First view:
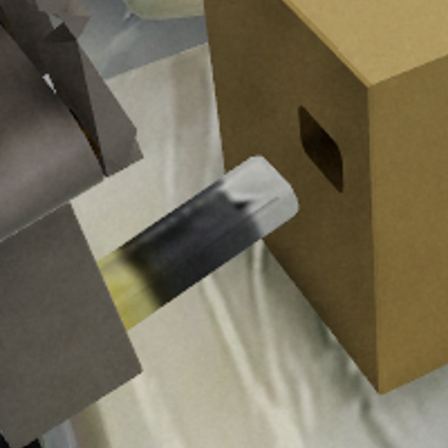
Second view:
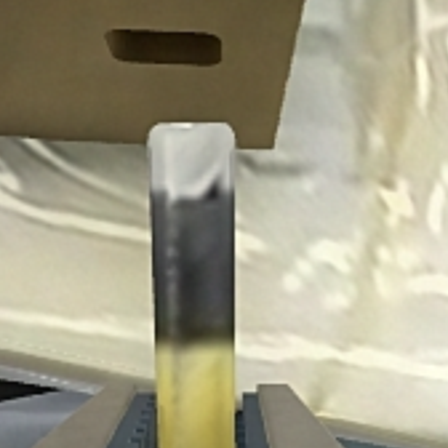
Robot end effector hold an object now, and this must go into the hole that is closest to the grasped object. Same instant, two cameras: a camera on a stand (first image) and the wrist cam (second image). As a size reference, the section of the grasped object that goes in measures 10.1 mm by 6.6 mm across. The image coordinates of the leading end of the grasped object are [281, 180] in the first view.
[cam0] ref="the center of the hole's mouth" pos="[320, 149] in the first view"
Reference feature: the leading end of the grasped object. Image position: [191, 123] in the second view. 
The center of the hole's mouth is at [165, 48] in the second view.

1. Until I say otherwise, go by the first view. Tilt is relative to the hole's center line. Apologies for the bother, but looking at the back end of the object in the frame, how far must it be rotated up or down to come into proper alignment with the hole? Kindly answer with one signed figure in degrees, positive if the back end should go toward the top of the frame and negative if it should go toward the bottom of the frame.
+12°

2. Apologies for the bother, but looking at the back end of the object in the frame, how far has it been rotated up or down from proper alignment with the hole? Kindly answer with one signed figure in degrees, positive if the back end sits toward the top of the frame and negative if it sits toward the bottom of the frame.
-12°

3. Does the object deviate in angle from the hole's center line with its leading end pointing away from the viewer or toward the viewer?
Toward

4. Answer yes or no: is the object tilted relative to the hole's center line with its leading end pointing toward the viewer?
Yes

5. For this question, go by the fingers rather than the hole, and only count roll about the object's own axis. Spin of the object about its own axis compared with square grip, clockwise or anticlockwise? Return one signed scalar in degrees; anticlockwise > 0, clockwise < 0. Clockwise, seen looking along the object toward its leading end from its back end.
0

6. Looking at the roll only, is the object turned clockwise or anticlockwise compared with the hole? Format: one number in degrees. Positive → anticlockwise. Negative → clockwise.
-1

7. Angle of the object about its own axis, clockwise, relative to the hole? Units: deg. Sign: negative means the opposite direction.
+1

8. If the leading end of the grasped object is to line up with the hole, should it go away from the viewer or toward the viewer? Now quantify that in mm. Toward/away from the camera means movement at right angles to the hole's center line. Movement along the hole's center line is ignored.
Away, 3 mm

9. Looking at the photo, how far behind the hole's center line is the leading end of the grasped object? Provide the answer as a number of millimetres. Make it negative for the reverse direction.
-3

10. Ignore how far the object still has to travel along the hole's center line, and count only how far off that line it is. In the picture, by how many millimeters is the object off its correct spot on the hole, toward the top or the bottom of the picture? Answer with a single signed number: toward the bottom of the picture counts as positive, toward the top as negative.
+2 mm

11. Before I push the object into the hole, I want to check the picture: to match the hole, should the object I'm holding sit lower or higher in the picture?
higher
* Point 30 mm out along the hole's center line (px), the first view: [138, 224]
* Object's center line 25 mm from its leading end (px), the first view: [139, 277]
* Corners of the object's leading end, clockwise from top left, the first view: [258, 147], [294, 185], [305, 212], [269, 174]
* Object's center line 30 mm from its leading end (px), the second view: [196, 375]
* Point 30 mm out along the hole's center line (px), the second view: [153, 310]
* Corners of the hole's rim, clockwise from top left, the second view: [101, 28], [221, 33], [222, 66], [114, 61]
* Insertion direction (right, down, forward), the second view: [0.05, -0.99, -0.09]
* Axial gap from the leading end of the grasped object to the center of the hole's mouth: 8 mm
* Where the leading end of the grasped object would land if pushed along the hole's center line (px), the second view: [195, 47]
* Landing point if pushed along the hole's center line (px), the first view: [332, 159]

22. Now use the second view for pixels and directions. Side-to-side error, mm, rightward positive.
3 mm

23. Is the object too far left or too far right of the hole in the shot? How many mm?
Right, 3 mm
